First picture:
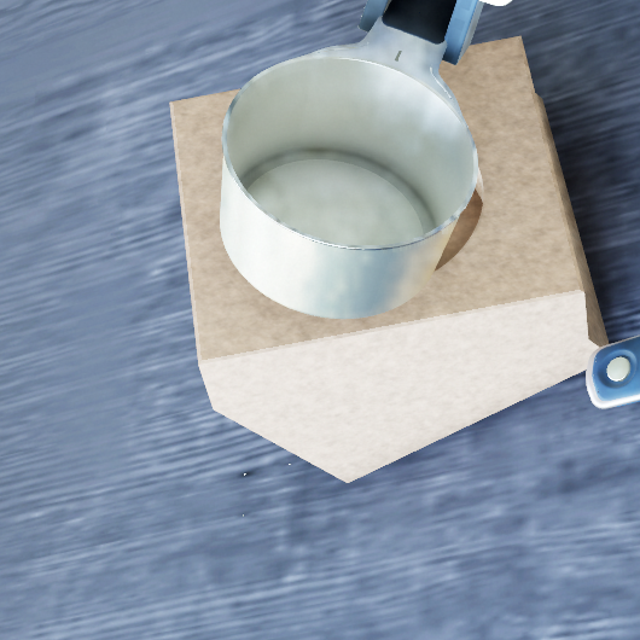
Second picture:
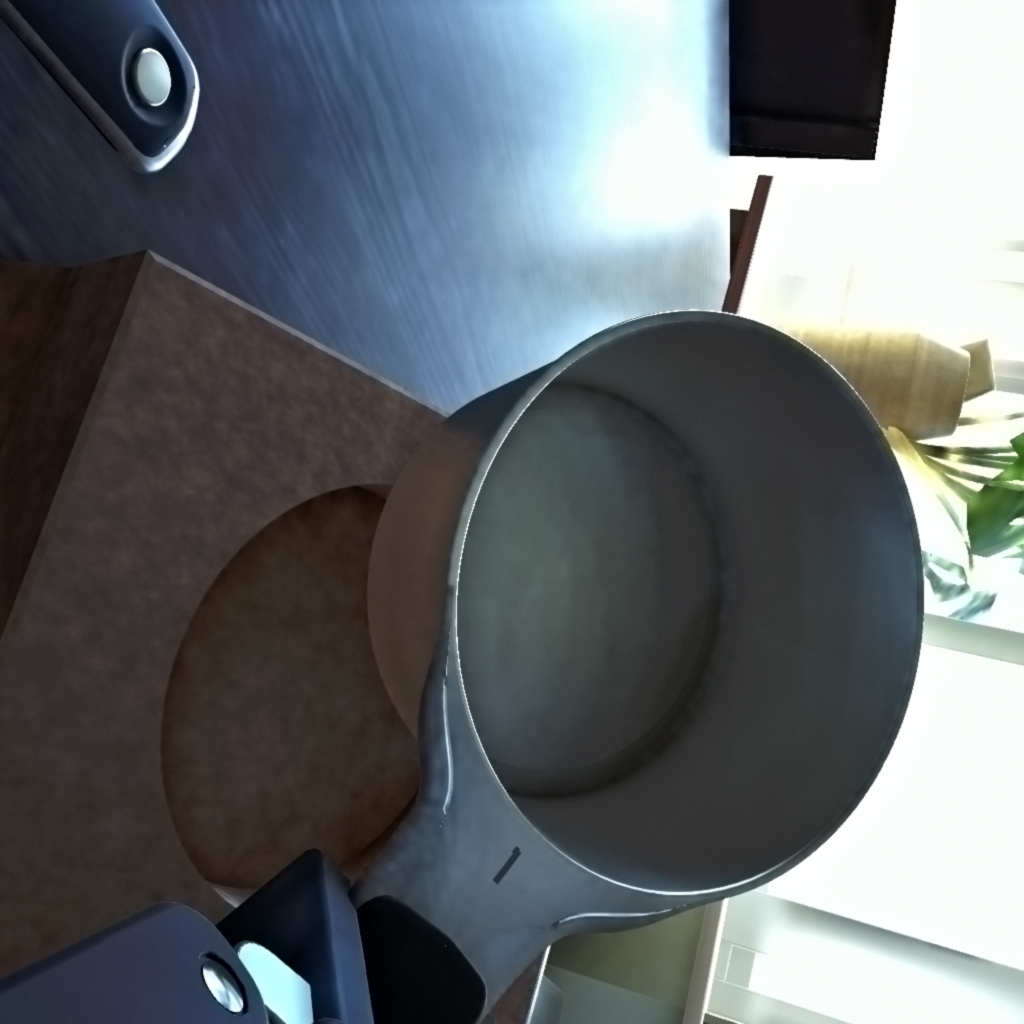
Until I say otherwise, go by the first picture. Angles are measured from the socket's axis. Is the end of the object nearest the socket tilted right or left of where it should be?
left

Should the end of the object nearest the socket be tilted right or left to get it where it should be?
right

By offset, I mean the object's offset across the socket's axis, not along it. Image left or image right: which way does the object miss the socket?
Image left

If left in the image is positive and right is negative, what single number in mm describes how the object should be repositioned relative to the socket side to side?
-16.8 mm

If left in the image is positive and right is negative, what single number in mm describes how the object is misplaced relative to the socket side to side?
+16.8 mm

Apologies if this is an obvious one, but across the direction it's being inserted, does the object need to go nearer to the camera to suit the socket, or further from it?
further
